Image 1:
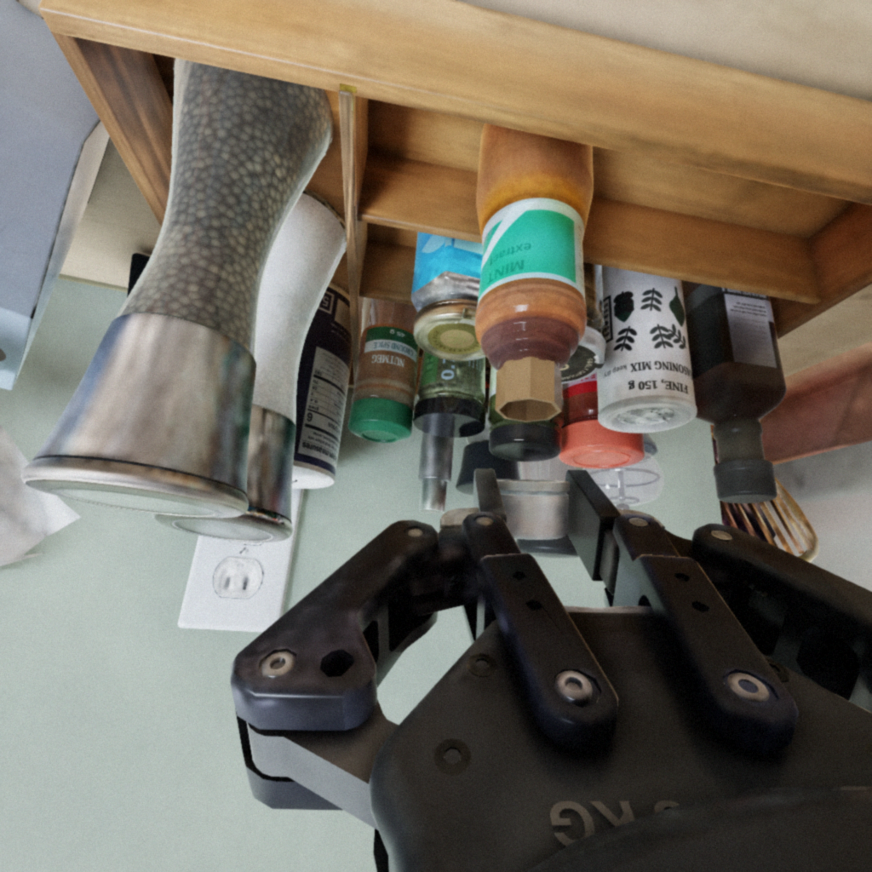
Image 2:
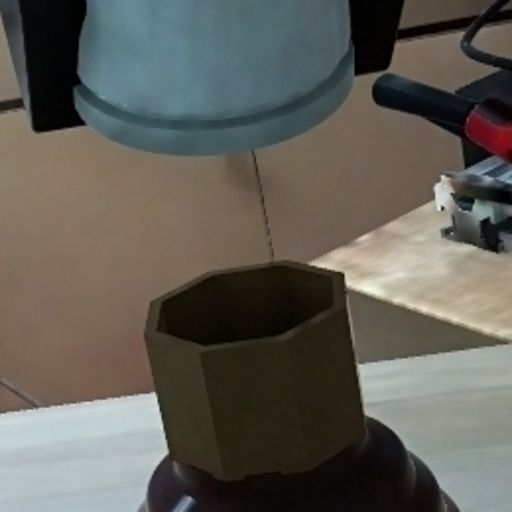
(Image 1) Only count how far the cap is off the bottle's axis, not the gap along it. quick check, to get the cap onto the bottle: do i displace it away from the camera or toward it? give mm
toward the camera, 1.8 mm
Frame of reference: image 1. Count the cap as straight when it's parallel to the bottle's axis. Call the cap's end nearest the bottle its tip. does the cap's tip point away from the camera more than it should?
no
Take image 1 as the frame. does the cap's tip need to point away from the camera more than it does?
yes
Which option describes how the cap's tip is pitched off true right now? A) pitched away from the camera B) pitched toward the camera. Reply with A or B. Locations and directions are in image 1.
B
